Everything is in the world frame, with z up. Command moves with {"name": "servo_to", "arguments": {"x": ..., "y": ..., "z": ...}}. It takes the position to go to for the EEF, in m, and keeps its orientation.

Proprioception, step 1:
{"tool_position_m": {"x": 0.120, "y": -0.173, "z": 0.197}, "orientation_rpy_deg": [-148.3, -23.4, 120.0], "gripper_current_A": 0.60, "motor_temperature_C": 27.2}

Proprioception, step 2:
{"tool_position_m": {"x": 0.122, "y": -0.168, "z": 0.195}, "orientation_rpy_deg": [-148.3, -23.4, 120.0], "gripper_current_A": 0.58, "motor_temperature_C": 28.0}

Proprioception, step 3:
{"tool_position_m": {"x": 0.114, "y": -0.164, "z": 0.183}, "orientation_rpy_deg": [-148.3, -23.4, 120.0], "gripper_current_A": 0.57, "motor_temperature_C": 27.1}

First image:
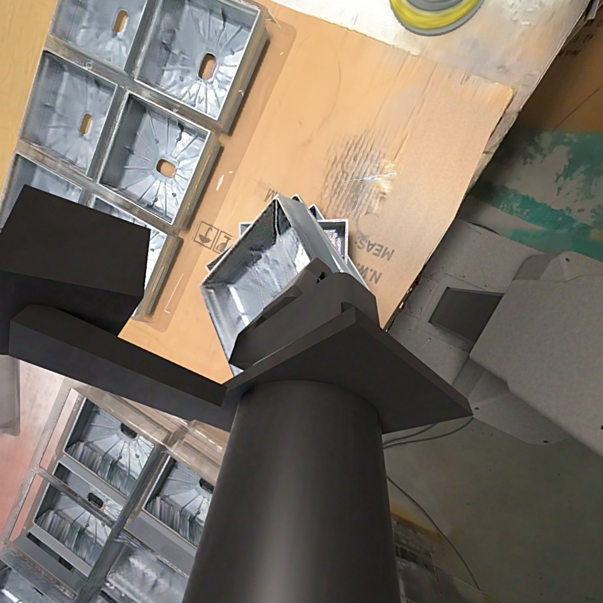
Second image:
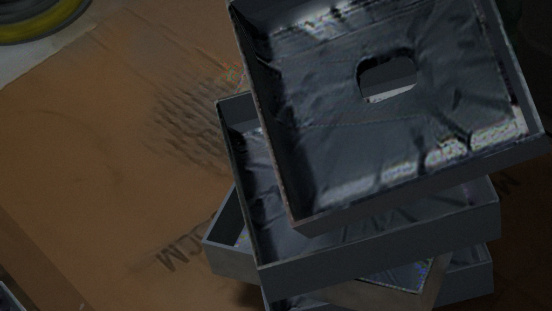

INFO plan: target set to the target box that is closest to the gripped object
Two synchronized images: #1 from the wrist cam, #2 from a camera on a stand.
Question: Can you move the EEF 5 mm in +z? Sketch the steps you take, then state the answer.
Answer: Now at {"x": 0.114, "y": -0.164, "z": 0.183}
Move by {"x": 0.000, "y": 0.000, "z": 0.005}
x: 0.114 + 0.000 = 0.114
y: -0.164 + 0.000 = -0.164
z: 0.183 + 0.005 = 0.188
Final answer: {"name": "servo_to", "arguments": {"x": 0.114, "y": -0.164, "z": 0.188}}
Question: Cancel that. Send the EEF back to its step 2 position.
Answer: {"name": "servo_to", "arguments": {"x": 0.122, "y": -0.168, "z": 0.195}}
